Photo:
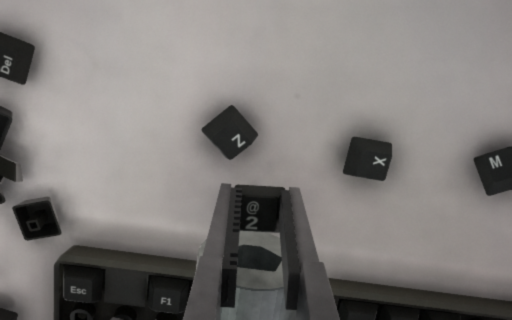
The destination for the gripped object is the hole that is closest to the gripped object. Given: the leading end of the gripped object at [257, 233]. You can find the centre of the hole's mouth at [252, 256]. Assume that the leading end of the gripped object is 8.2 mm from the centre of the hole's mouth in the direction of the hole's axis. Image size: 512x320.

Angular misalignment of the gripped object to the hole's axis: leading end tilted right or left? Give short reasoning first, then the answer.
Leading end at [257, 233]
10 mm back along its center line: [258, 208]
If it were straight, that would be at [260, 209]
The difference has a component of 2.1 px left
At about 2.78 px/mm, that's 2.1 / 2.78 = 0.8 mm
Its tail end leans asin(0.8 / 10) = 5° that way, so its leading end points right
Answer: right

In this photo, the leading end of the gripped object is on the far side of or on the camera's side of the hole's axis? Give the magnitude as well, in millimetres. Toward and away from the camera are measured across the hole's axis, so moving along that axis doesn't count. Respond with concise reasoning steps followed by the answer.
Leading end at [257, 233], hole at [252, 256]
Gap along the axis ≈ 8.2 mm
Pushed straight in, it lands at [253, 252]
Its miss has a component of 4.6 px away from the camera
Scale that way ≈ 1.43 px/mm
Offset = 4.6 / 1.43 = 3.2 mm
Answer: 3.2 mm to the far side

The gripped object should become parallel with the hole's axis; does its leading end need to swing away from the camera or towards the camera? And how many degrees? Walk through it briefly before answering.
If it were straight, the gripped object would be seen about 61° from end-on
It's seen about 61° from end-on
Its tail end leans 61 - 61 = 0°
Answer: 0 deg

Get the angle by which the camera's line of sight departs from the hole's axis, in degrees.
58

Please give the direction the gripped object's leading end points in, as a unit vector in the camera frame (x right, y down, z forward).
[-0.06, 0.93, 0.37]

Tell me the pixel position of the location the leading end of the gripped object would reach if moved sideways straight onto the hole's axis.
[255, 237]
